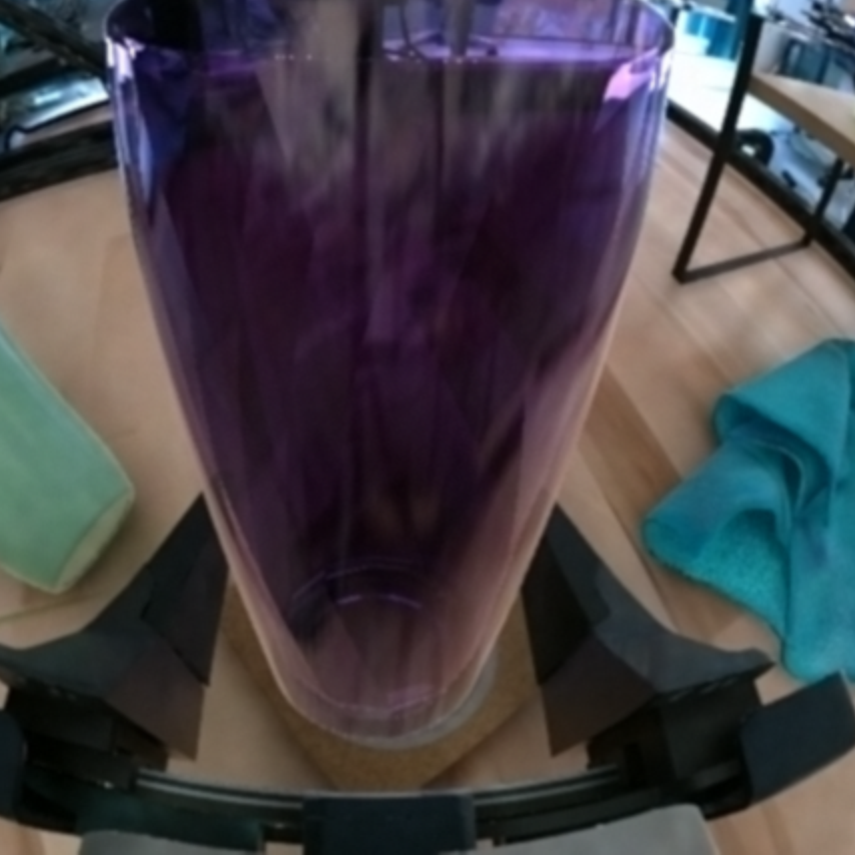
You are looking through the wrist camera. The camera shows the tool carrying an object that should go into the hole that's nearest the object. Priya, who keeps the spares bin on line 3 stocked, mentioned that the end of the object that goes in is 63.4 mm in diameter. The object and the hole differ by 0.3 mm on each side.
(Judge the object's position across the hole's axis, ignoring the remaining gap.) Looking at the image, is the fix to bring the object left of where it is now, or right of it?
The fix is to bring it right.

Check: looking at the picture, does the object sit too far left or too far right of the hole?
Too far left

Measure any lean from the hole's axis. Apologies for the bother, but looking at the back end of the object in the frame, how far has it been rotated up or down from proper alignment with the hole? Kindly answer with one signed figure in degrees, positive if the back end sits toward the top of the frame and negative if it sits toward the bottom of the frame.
+25°

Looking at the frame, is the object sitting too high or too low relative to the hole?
Too low

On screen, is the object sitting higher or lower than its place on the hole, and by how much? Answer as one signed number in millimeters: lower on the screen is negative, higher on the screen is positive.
-4.6 mm
